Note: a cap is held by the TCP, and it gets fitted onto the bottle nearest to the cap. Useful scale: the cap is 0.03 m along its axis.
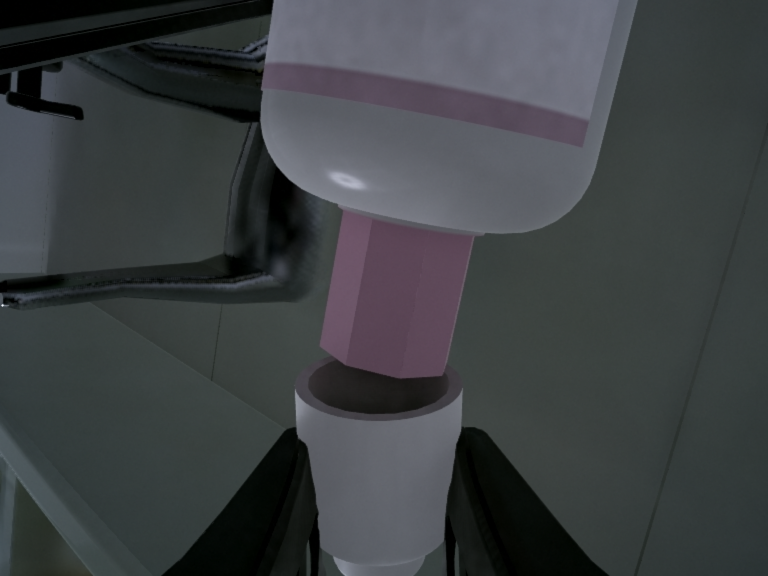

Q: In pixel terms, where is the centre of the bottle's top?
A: [385, 354]
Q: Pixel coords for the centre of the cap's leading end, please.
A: [378, 380]
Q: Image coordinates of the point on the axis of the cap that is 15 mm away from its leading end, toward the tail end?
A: [379, 473]
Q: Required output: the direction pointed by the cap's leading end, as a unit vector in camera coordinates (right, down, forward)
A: [0.00, -0.96, -0.29]
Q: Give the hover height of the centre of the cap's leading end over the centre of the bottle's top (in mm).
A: 4.0
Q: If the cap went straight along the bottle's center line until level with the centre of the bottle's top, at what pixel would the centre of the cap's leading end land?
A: [383, 354]
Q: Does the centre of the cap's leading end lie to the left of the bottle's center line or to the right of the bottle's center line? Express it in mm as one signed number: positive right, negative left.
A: -0.2
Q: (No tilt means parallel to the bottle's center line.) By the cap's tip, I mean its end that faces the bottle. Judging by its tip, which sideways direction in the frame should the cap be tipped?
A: Right
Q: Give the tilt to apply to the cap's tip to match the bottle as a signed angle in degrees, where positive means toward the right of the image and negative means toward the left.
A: +10°
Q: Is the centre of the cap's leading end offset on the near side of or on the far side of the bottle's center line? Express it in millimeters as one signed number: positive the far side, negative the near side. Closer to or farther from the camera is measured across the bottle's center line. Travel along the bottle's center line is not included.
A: -0.2
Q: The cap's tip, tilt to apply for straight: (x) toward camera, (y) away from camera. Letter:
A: y
